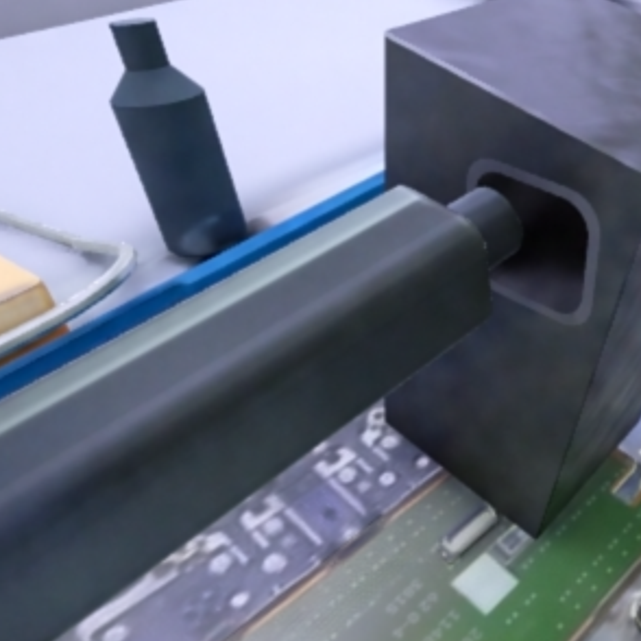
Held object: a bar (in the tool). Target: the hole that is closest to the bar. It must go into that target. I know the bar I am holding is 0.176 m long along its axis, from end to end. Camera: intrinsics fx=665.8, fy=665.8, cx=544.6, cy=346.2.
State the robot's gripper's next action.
Tilt the bar's back end 8° to the near side, pivoting on its leading end. Shift the bar 5 mm toward the bottom of the picture. Then push it straight in.
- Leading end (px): [497, 220]
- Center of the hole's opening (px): [528, 244]
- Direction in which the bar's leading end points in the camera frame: [0.66, -0.54, 0.52]
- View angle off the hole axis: 47°
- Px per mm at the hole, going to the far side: 5.0
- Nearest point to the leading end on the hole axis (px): [515, 253]
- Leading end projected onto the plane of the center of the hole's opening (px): [510, 212]
